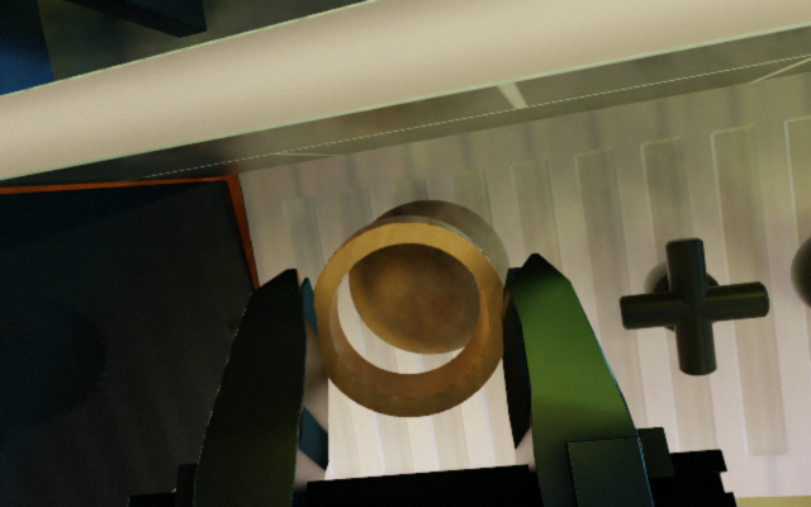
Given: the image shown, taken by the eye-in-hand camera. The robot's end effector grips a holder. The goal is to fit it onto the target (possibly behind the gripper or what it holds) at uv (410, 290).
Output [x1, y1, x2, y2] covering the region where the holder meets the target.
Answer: [240, 130, 540, 430]
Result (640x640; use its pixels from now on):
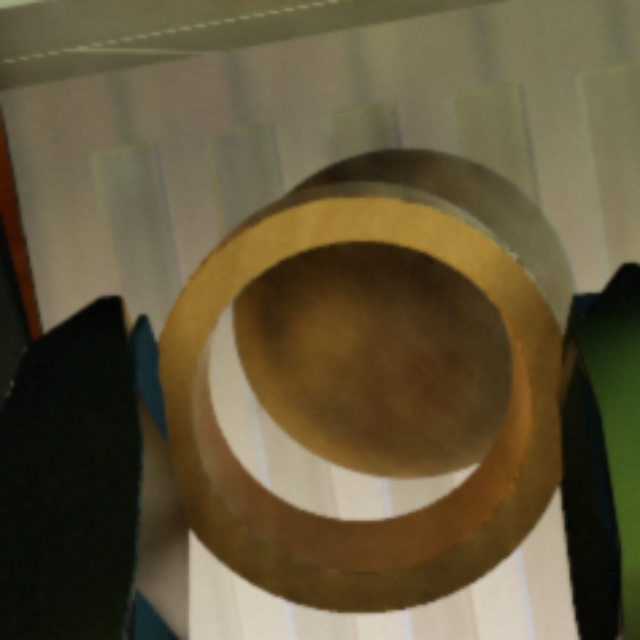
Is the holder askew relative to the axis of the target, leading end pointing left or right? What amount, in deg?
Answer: left, 13 deg
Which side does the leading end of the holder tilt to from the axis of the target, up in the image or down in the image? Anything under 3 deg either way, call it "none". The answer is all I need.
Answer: none
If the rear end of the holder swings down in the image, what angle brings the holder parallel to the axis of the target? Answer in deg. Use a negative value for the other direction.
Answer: 0
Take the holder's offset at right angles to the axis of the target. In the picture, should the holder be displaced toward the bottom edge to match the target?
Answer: No
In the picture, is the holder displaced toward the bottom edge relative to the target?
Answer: Yes
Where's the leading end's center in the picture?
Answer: (360, 373)
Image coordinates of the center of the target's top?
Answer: (365, 342)
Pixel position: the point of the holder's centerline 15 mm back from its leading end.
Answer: (361, 408)
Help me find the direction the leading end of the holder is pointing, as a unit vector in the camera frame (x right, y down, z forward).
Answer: [0.00, -0.14, 0.99]
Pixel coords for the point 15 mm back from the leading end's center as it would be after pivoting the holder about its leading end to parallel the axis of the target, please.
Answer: (326, 407)
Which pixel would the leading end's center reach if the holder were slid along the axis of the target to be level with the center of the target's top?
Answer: (370, 364)
